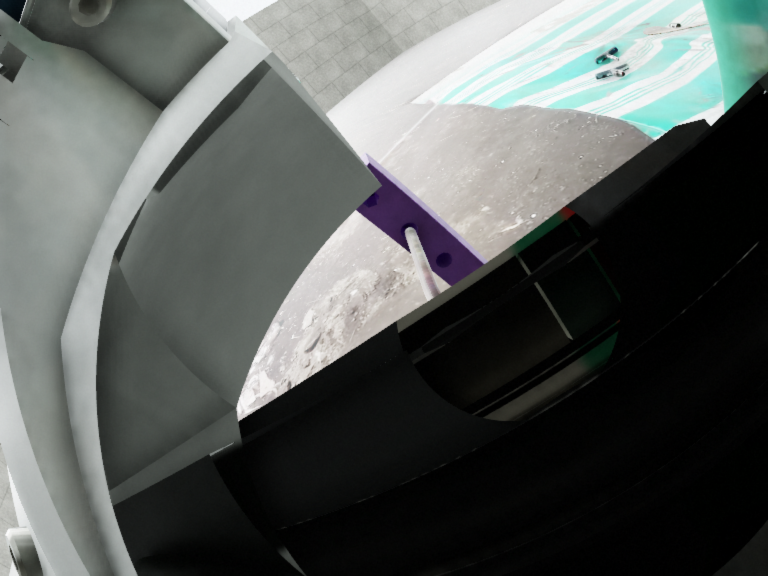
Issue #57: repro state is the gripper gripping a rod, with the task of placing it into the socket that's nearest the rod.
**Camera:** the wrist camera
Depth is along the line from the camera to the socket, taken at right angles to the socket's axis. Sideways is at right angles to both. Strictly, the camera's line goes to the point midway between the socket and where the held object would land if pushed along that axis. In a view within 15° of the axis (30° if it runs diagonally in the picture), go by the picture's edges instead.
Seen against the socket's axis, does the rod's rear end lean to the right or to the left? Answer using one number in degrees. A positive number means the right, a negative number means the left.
-1
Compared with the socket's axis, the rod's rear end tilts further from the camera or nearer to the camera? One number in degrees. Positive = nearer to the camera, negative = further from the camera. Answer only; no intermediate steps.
3
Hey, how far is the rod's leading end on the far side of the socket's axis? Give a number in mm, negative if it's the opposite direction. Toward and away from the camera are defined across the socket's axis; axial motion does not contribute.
-0.2
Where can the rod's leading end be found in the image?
[409, 231]
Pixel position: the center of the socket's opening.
[409, 231]
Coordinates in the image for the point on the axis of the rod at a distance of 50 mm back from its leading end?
[422, 263]
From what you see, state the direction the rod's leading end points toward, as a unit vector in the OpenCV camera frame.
[-0.09, -0.49, 0.86]
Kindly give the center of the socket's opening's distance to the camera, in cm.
25.8 cm
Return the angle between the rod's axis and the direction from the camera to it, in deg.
23°
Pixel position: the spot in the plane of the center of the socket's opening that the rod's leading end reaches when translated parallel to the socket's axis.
[409, 230]
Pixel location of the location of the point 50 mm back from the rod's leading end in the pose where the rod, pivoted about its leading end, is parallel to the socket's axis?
[425, 266]
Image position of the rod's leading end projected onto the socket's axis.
[409, 231]
